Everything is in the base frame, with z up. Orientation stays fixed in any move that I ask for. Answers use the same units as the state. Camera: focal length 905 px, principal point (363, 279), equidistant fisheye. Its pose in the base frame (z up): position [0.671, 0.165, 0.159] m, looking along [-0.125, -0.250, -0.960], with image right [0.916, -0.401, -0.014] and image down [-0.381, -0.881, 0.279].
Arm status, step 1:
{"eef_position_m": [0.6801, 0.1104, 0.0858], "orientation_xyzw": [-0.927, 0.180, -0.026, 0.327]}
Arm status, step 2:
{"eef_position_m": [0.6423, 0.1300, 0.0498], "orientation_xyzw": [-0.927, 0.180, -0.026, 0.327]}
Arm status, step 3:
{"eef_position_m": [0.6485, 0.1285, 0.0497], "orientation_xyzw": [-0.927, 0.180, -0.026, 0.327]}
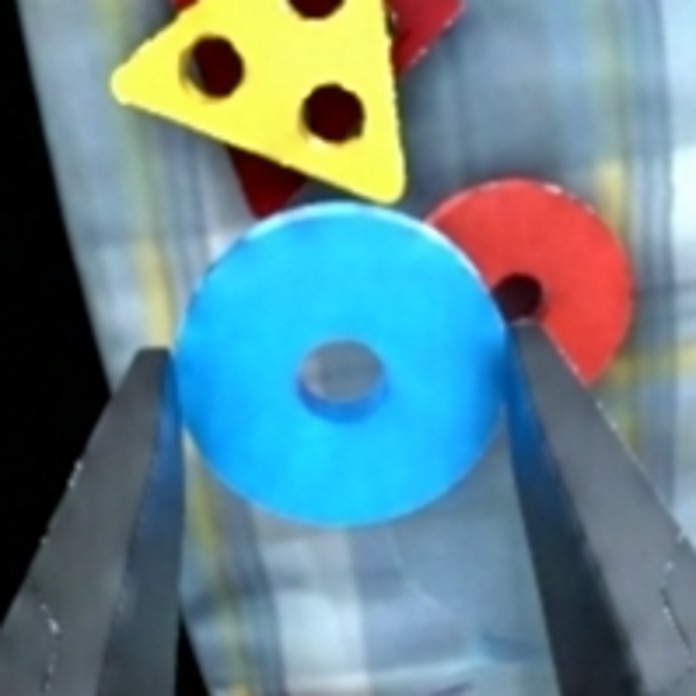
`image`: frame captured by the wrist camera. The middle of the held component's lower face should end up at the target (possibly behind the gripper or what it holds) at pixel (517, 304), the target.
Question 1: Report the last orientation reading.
[-0.927, 0.180, -0.026, 0.327]

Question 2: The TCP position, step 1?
[0.6801, 0.1104, 0.0858]

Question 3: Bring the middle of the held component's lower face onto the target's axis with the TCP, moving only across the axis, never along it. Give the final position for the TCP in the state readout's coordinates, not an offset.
[0.6748, 0.1111, 0.0497]
